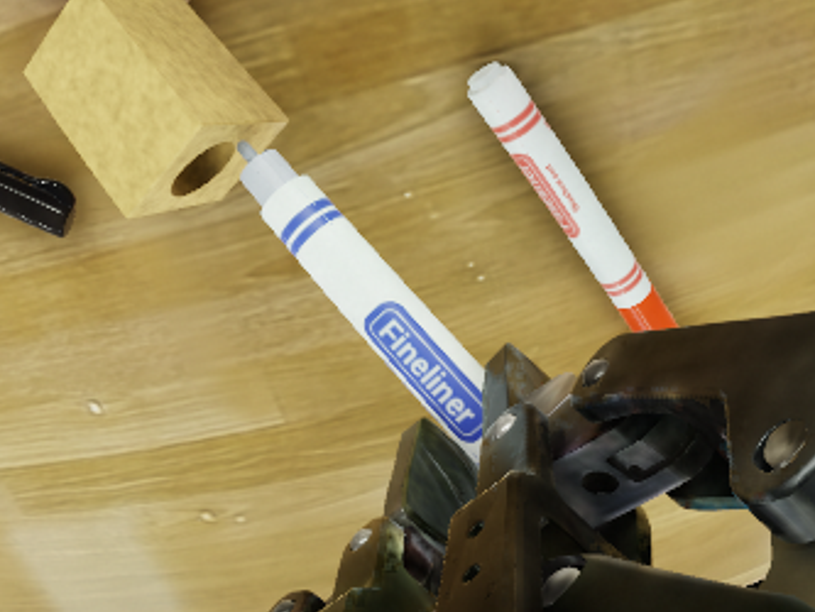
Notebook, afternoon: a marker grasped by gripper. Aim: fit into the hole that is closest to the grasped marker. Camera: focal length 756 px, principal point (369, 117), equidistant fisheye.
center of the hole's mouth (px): (203, 169)
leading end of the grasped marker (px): (239, 142)
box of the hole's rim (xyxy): [170, 141, 235, 196]
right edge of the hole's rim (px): (234, 143)
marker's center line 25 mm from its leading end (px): (304, 219)
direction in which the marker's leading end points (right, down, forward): [-0.65, -0.68, 0.33]
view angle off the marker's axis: 65°
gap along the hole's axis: 0.9 mm
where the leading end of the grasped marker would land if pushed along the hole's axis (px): (236, 139)
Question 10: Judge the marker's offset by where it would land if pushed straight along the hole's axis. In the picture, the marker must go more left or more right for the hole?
More left
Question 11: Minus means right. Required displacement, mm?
10.7 mm
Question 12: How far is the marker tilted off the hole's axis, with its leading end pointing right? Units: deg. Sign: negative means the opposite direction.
1
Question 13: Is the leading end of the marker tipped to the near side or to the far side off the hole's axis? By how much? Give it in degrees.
5° to the far side
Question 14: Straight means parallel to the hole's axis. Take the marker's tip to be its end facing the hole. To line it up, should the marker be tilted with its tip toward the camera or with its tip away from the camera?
Tilt it 5° with its tip toward the camera.
